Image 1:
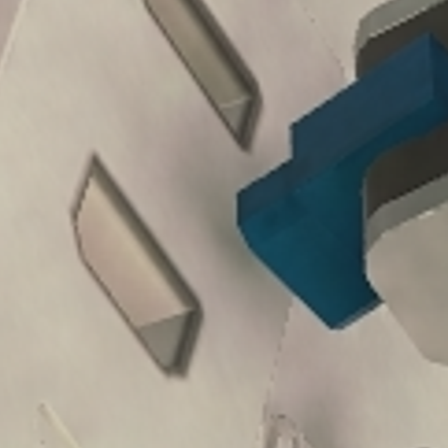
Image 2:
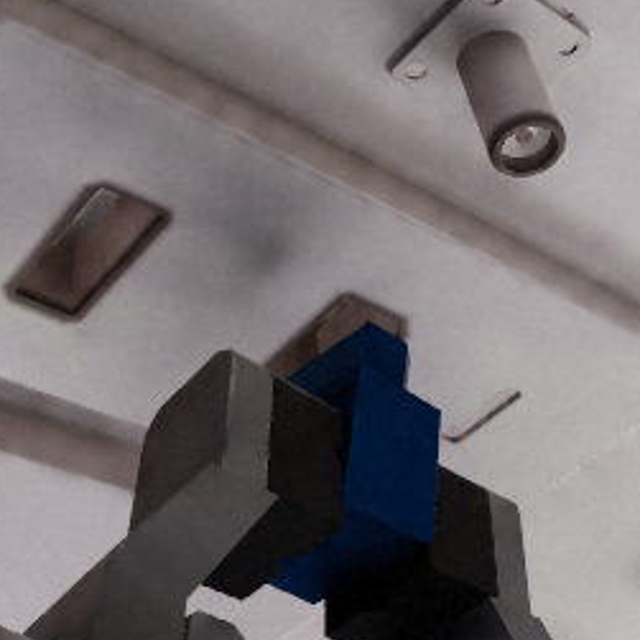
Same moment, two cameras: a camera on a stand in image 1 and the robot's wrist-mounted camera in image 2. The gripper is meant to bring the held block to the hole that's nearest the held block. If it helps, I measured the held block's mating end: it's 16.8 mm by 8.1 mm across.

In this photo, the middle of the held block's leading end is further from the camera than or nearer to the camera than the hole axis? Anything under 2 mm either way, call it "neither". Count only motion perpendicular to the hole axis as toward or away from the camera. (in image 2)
nearer
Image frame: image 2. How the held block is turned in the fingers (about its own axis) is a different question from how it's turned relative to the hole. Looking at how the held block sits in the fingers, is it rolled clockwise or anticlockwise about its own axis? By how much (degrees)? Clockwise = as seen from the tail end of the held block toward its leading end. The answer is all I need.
0°
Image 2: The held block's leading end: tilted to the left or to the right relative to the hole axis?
right
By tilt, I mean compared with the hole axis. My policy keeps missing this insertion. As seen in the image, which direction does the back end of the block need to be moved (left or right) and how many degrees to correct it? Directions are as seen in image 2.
Right, 14 degrees
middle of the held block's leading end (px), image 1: (289, 267)
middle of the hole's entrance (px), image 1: (136, 274)
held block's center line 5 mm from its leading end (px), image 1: (328, 242)
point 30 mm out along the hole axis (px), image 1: (400, 185)
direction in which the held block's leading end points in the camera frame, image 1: [-0.78, 0.50, 0.38]
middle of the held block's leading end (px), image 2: (350, 366)
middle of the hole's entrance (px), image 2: (331, 356)
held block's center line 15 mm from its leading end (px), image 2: (336, 472)
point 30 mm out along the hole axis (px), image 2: (367, 555)
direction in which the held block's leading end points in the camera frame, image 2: [0.08, -0.74, 0.66]
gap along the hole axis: 10.9 mm
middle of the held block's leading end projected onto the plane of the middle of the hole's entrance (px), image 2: (337, 297)
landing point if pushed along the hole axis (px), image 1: (196, 298)
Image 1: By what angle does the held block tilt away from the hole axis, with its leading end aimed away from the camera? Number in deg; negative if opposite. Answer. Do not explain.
-4
